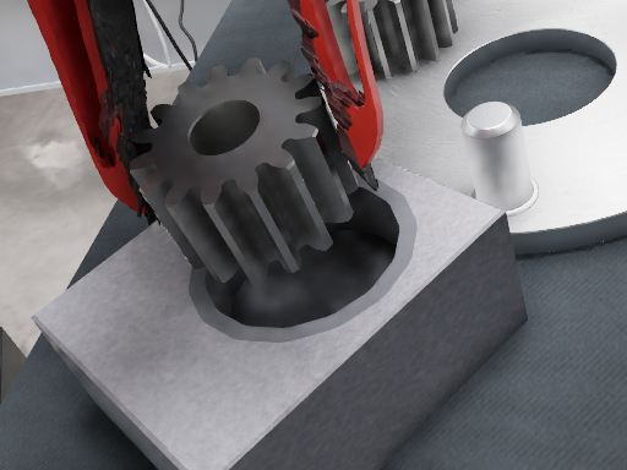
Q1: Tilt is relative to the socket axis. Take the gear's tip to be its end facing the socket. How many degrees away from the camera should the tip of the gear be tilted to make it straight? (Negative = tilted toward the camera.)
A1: -7°

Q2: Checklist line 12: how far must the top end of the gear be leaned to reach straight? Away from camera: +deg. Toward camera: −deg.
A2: 7°

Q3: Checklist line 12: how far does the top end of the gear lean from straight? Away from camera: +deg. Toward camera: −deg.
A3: -7°

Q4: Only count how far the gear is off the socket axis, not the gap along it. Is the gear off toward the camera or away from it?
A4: away

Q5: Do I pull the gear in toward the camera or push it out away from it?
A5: Pull it in toward the camera, 10 mm.

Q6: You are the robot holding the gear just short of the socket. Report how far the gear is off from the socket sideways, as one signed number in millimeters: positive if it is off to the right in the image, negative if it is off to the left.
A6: -3 mm

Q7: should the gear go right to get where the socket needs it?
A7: yes

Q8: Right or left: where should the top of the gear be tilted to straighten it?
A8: right
